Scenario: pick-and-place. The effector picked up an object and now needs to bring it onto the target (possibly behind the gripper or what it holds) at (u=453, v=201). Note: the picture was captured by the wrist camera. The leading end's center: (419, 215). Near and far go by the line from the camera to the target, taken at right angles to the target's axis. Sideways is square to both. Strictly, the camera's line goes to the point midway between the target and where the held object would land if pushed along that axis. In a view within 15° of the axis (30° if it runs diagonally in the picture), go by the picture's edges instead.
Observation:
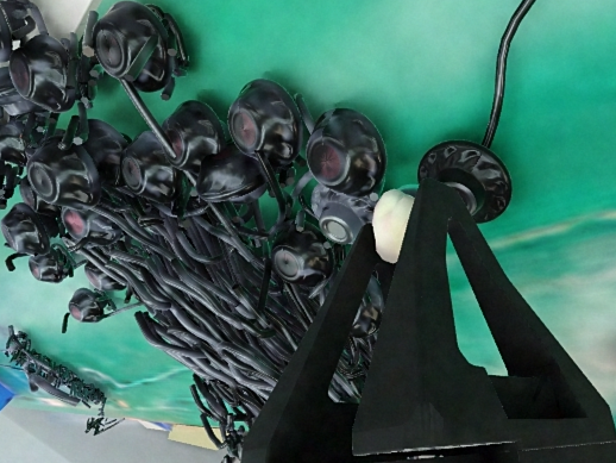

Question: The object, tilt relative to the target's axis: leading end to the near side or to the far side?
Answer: far side
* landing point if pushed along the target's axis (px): (436, 188)
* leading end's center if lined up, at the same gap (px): (439, 229)
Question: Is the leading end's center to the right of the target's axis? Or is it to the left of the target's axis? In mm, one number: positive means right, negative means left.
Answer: -8.7
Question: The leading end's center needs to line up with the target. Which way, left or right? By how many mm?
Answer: right, 8.7 mm
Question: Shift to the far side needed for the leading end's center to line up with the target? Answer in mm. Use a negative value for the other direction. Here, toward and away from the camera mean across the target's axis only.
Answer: 1.3
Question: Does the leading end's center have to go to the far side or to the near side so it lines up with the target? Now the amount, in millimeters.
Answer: far side, 1.3 mm
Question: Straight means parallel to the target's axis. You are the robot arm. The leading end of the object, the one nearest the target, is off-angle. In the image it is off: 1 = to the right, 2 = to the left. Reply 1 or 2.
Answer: 1
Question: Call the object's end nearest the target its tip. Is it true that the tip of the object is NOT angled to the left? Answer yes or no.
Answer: yes
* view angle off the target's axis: 41.4 deg
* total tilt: 9.2 deg
